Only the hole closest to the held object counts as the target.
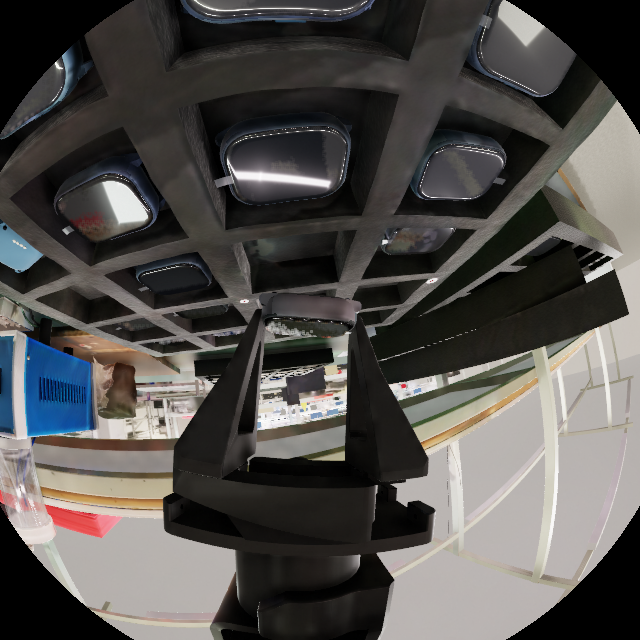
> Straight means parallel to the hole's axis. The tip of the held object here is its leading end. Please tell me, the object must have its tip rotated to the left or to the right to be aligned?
To the left.
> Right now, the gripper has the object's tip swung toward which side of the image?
Right
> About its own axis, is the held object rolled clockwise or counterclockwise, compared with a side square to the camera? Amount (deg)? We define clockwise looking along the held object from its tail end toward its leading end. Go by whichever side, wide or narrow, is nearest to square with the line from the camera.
5.0 deg clockwise
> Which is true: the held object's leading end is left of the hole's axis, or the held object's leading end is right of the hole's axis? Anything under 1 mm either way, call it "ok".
right
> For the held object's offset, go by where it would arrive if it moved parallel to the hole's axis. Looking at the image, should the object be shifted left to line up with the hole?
Yes
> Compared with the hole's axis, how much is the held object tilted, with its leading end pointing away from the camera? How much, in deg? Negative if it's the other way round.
-0.3
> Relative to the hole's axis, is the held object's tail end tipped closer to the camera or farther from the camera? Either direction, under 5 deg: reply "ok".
ok
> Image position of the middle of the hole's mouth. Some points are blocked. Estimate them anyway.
(294, 266)
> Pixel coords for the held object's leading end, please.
(308, 302)
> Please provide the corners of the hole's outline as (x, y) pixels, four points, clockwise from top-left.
(229, 243), (357, 229), (338, 282), (251, 293)
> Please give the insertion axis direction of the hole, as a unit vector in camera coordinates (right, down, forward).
[-0.16, -0.95, 0.27]
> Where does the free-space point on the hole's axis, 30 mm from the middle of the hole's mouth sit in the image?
(302, 318)
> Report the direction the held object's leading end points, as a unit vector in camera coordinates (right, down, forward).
[0.04, -0.96, 0.27]
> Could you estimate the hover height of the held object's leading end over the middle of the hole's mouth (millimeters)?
22.4
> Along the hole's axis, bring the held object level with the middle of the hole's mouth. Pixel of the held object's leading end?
(302, 264)
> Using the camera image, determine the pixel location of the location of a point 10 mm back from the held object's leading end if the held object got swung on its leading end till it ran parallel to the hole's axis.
(311, 321)
